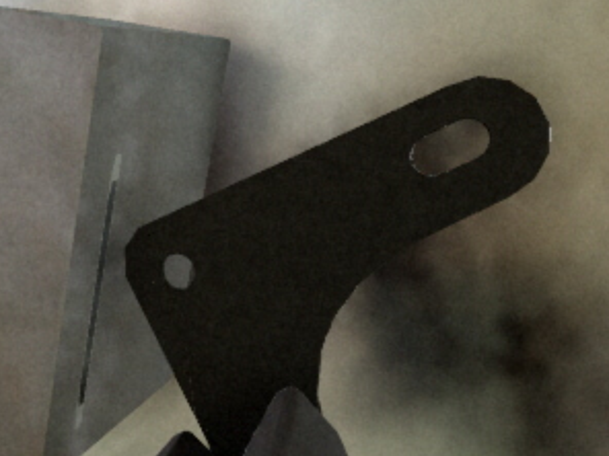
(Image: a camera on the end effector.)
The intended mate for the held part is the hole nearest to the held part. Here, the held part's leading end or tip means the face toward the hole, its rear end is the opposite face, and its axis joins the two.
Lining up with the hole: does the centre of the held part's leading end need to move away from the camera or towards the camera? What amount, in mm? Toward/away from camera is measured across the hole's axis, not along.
Away, 5.6 mm

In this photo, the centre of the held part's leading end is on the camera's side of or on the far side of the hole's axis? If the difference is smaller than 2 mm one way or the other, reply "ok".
Camera's side

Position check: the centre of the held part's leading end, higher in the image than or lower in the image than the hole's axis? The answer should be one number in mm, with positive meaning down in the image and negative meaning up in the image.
-10.4

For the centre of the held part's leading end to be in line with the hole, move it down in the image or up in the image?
Down

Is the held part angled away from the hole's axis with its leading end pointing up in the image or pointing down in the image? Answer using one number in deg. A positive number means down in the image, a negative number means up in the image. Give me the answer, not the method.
-7

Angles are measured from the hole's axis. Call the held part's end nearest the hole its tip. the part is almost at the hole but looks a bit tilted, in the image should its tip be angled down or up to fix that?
its tip should be angled down.

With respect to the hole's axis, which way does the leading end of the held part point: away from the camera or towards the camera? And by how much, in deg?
0°
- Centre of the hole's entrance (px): [96, 297]
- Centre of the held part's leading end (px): [124, 248]
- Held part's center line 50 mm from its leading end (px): [386, 361]
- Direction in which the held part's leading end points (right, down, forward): [-0.85, -0.36, 0.39]
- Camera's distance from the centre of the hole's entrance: 16.6 cm
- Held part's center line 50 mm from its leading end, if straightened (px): [399, 323]
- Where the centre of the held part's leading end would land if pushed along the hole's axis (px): [100, 241]
